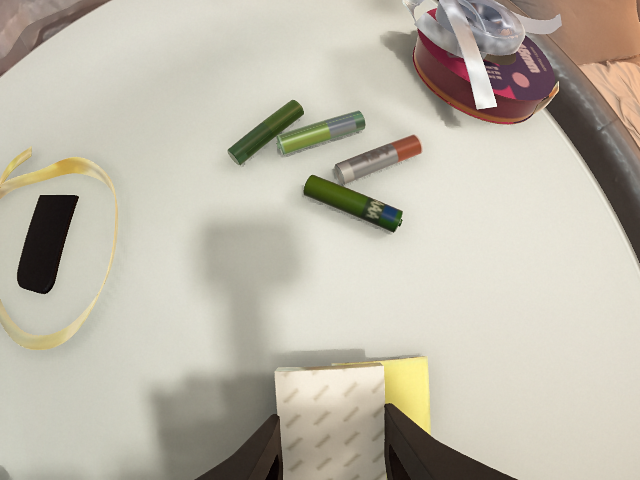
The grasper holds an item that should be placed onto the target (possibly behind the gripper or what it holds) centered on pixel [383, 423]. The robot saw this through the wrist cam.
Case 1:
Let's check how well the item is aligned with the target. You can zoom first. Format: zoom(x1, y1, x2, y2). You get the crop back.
zoom(180, 110, 550, 480)
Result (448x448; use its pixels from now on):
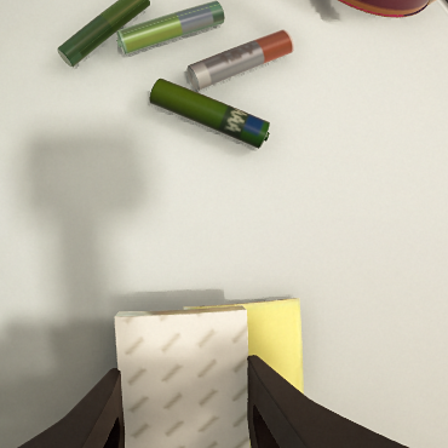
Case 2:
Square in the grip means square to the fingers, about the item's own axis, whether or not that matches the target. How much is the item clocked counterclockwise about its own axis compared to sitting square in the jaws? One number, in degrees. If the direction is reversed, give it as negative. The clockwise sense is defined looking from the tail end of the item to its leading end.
1
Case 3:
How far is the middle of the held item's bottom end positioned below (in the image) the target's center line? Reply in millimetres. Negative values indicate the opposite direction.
0.3
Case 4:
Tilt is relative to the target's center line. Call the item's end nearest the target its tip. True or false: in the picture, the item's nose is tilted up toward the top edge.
True
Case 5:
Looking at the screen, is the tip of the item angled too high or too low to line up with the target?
Too high
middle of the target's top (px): [245, 379]
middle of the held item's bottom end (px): [184, 388]
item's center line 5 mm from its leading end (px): [184, 394]
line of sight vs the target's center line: 16 degrees
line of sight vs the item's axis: 22 degrees
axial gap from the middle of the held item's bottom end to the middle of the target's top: 7.7 mm
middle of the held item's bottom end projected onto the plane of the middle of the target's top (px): [184, 382]
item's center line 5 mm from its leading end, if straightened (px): [184, 392]
